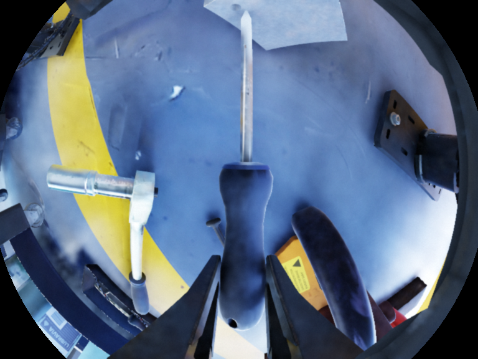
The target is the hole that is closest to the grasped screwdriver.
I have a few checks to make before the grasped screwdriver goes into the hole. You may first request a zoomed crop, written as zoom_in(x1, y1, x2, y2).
zoom_in(190, 0, 290, 100)
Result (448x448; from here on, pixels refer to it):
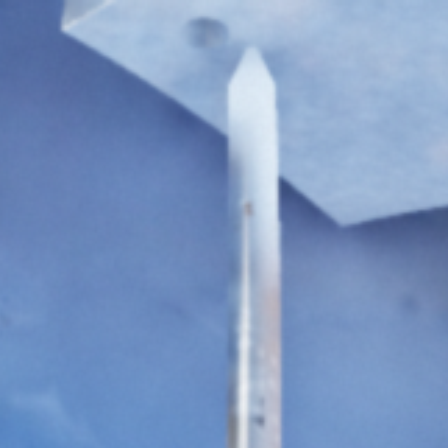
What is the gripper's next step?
Tilt the grasped screwdriver's rear end 6° away from the camera, pivoting on its leading end. Move the grasped screwdriver 6.3 mm left and 3.4 mm towards the camera. Then push it straight in.
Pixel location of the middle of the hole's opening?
[204, 33]
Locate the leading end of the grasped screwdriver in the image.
[251, 50]
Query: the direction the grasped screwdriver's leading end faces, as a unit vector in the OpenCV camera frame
[0.01, -0.99, -0.13]
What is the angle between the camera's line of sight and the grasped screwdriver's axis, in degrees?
41°
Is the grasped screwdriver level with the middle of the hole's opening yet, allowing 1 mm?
Yes
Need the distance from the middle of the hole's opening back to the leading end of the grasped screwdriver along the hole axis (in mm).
0.4 mm
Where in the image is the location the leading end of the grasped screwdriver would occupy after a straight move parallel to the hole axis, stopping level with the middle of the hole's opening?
[251, 48]
